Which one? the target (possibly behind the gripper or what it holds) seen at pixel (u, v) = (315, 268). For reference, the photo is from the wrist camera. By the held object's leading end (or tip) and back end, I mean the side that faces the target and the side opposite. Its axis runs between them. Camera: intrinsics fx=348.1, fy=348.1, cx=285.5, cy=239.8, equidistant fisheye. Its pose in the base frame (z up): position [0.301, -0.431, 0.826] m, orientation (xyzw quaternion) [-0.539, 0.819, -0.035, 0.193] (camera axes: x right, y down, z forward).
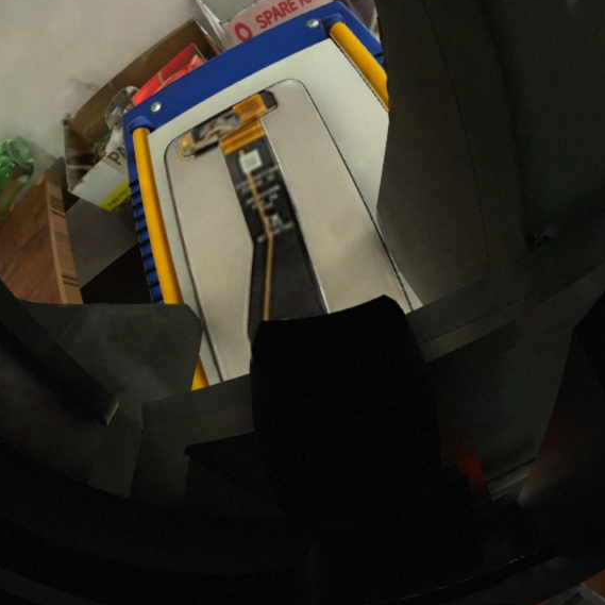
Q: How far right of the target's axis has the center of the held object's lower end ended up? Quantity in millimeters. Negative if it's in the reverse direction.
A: -11
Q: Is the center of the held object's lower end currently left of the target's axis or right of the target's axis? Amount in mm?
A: 11 mm left
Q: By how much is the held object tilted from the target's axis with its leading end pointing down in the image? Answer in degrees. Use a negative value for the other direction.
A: 0
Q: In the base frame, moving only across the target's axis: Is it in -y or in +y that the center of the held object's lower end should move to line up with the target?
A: -y
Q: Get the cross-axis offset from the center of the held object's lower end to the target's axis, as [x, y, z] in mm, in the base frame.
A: [-2.6, -10.6, 0.0]
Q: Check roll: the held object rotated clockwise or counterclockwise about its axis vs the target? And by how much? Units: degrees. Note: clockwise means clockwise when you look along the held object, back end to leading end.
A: 1 deg clockwise
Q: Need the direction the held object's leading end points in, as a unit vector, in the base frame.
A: [0.00, -0.01, -1.00]
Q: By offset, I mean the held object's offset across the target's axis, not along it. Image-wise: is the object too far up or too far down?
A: Too far down
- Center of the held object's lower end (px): (282, 270)
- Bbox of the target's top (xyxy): [143, 32, 559, 556]
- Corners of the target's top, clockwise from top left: (143, 132), (335, 32), (559, 455), (273, 556)
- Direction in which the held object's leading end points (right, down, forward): [0.29, 0.26, 0.92]
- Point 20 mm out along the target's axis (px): (302, 256)
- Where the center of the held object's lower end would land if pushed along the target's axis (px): (286, 273)
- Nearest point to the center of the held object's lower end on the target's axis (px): (311, 265)
